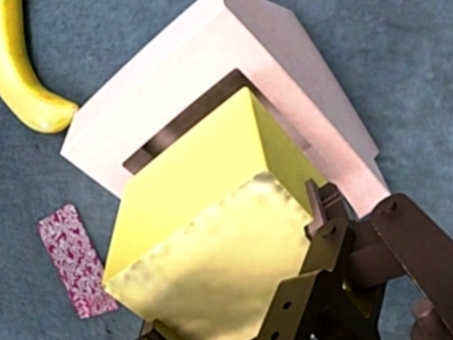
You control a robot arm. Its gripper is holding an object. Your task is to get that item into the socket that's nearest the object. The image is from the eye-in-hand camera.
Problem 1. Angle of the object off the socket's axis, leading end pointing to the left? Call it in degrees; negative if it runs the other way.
0

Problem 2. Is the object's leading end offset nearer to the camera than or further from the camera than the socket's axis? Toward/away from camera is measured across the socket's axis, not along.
Further

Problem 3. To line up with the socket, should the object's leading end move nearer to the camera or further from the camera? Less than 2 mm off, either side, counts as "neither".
Nearer

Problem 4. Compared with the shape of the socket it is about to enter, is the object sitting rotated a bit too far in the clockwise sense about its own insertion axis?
Yes

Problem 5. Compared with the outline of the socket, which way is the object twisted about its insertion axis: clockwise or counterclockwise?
It's twisted clockwise.

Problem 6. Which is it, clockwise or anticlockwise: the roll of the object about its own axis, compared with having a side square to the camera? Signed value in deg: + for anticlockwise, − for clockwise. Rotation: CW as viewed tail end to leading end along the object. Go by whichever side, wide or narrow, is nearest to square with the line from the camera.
34

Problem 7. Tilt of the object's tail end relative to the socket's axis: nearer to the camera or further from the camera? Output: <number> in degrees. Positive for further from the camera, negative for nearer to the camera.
-8

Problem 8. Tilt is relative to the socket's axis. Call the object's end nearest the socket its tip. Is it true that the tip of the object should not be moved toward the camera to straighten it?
No

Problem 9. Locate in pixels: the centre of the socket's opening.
[228, 165]

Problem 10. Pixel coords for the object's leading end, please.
[233, 189]

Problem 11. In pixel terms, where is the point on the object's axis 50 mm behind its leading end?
[241, 259]

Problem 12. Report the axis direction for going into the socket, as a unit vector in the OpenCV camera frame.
[-0.11, -0.63, 0.77]

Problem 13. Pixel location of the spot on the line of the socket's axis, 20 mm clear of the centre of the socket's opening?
[231, 192]

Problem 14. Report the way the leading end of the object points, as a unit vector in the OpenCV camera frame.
[-0.09, -0.52, 0.85]

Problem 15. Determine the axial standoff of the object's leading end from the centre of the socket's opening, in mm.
13.7 mm

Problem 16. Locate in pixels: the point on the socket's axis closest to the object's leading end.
[230, 183]

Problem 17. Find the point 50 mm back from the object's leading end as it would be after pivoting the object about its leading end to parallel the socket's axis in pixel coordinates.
[243, 272]

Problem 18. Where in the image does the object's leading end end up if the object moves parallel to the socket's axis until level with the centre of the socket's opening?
[231, 171]
